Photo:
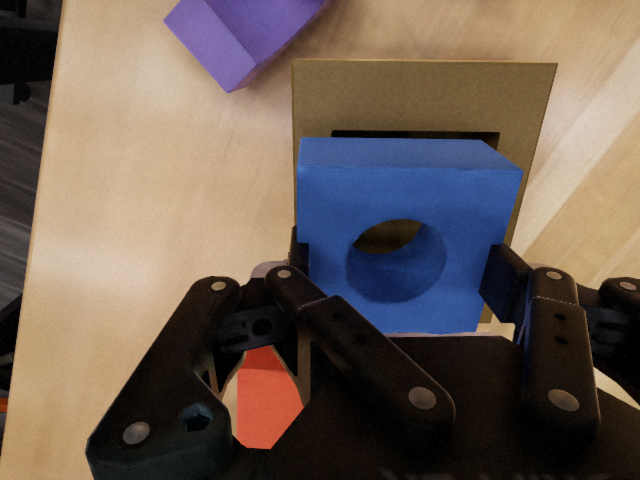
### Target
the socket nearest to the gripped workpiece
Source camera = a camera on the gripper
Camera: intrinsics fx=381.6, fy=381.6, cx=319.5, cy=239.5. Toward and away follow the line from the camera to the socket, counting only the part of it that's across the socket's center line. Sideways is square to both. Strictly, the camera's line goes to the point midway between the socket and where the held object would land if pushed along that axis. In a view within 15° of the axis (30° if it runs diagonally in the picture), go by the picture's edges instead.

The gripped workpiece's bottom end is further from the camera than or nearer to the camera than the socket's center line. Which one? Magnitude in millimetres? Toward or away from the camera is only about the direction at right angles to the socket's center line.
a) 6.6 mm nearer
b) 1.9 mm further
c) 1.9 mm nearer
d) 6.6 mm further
a

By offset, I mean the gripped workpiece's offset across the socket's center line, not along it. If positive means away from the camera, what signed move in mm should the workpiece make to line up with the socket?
+6.6 mm

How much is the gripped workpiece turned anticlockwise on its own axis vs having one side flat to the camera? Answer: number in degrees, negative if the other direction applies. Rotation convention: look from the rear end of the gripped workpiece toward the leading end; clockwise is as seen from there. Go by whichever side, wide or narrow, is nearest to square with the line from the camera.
-23

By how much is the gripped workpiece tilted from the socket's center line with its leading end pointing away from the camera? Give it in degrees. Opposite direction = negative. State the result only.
-4

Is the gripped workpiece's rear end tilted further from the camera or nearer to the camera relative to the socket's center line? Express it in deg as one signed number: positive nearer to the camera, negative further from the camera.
-4

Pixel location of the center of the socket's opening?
(406, 209)

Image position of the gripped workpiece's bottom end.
(382, 219)

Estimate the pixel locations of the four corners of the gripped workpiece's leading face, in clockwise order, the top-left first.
(300, 136), (482, 139), (447, 286), (300, 285)

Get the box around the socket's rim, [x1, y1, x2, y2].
[327, 129, 500, 276]

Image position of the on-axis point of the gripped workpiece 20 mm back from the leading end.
(389, 241)

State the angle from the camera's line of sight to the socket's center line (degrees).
25°

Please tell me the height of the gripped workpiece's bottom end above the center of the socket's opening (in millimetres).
14.1 mm

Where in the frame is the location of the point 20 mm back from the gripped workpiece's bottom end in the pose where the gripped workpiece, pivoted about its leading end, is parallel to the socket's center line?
(388, 238)

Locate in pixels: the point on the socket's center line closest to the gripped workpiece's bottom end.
(412, 221)

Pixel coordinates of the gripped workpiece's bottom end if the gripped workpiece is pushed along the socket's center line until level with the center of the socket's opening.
(378, 208)
